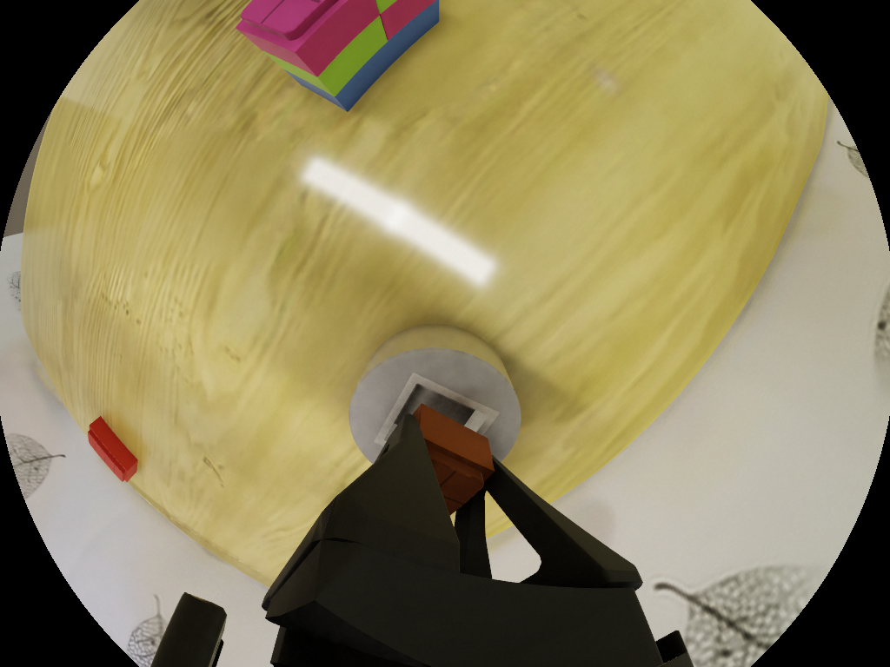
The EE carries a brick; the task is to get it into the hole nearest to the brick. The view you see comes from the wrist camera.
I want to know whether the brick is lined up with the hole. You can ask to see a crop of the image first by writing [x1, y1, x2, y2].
[320, 350, 500, 530]
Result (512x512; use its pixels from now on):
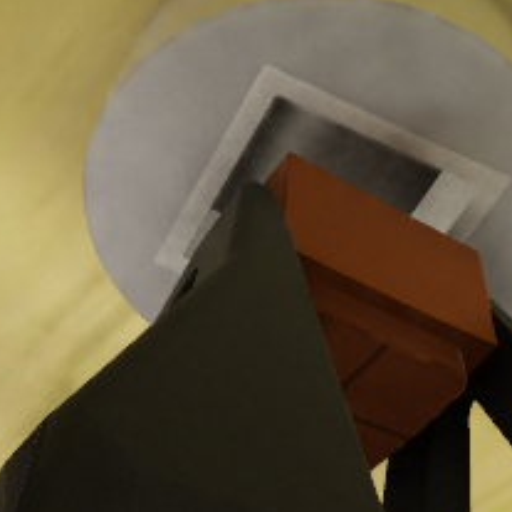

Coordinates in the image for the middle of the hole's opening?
[326, 225]

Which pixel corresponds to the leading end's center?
[324, 278]

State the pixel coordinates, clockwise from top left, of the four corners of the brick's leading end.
[289, 150], [480, 252], [353, 380], [174, 297]

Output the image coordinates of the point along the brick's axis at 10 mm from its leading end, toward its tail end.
[323, 326]

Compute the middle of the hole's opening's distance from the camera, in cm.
13.2 cm

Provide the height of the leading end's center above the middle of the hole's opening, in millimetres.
7.0 mm

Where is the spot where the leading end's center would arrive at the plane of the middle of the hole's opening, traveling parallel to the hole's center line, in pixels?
[324, 248]

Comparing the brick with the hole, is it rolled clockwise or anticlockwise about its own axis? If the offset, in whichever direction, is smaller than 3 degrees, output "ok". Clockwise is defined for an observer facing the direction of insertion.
Clockwise

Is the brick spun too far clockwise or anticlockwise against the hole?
clockwise

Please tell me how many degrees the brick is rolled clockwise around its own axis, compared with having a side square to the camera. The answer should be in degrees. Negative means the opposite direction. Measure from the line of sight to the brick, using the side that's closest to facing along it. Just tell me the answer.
33

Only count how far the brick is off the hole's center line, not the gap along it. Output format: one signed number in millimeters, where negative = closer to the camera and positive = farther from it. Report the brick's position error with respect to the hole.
4.4

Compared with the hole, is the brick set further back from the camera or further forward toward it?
Further back

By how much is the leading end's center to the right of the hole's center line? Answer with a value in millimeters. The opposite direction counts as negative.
-0.2

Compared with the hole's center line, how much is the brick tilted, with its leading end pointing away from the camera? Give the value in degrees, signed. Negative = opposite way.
-1
